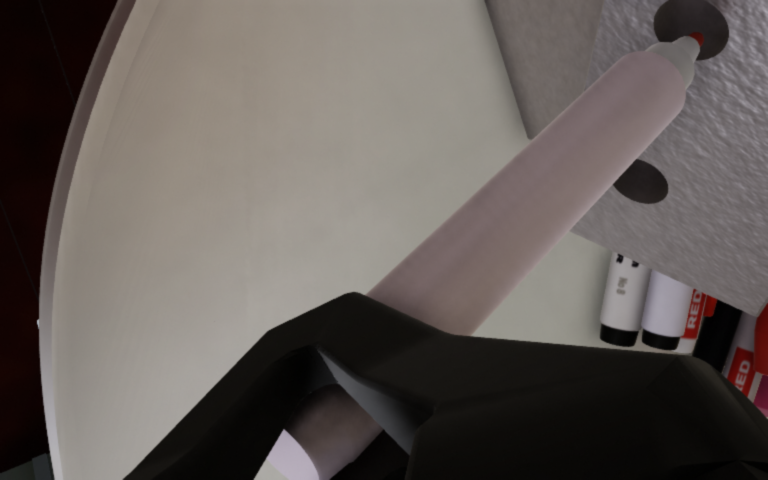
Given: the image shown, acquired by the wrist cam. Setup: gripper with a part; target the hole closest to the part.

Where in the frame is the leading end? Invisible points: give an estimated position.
(700, 35)
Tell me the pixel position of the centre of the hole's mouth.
(690, 29)
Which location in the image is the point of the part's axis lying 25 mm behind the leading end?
(644, 91)
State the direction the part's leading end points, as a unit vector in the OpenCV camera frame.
[0.63, -0.55, 0.55]
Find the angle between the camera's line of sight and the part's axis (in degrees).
33°
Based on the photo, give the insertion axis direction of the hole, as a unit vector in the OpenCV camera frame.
[0.54, -0.70, 0.47]
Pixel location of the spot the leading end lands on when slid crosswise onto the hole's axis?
(684, 38)
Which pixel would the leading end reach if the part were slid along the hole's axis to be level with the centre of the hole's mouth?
(705, 26)
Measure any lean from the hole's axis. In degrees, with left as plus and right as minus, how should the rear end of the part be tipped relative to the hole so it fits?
-8°
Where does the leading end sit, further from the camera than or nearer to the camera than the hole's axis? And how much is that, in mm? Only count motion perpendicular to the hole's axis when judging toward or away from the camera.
Nearer, 2.5 mm
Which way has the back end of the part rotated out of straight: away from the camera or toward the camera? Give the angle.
Toward the camera, 8°
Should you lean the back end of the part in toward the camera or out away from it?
away
